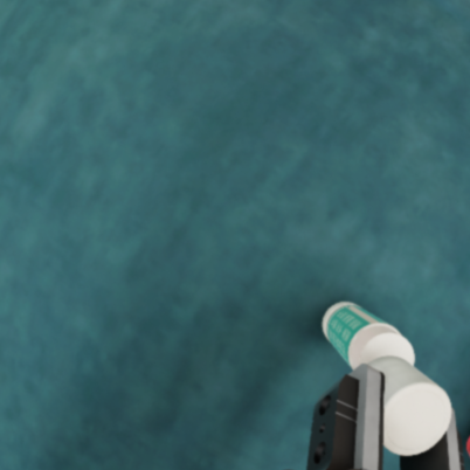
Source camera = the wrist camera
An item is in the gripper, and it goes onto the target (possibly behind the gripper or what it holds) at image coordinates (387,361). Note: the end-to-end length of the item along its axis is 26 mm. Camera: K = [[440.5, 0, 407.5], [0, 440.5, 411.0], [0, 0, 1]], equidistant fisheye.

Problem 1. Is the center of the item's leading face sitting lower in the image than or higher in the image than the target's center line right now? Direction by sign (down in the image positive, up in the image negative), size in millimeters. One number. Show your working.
Leading end at (385, 389), target at (387, 361)
Gap along the axis ≈ 12.4 mm
Pushed straight on, it lands at (375, 379)
Its miss has a component of 17.0 px down in the image
Scale that way ≈ 2.53 px/mm
Offset = 17.0 / 2.53 = 6.7 mm
=> 6.7
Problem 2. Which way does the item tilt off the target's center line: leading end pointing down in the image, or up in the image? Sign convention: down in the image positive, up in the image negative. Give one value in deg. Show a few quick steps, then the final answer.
Leading end at (385, 389)
20 mm back along its center line: (408, 412)
If it were straight, that would be at (403, 408)
The difference has a component of 5.3 px down in the image
At about 2.95 px/mm, that's 5.3 / 2.95 = 1.8 mm
Its rear end leans asin(1.8 / 20) = 5° that way, so its leading end points up in the image
=> -5
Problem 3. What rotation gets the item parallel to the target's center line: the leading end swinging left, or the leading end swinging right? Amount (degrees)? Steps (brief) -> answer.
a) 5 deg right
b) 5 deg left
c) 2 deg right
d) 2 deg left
Leading end at (385, 389)
20 mm back along its center line: (408, 412)
If it were straight, that would be at (403, 408)
The difference has a component of 5.7 px right
At about 3.02 px/mm, that's 5.7 / 3.02 = 1.9 mm
Its rear end leans asin(1.9 / 20) = 5° that way, so its leading end points left
=> a
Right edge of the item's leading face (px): (417, 384)
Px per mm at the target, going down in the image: 2.5
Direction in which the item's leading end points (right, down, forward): [-0.42, -0.42, 0.81]
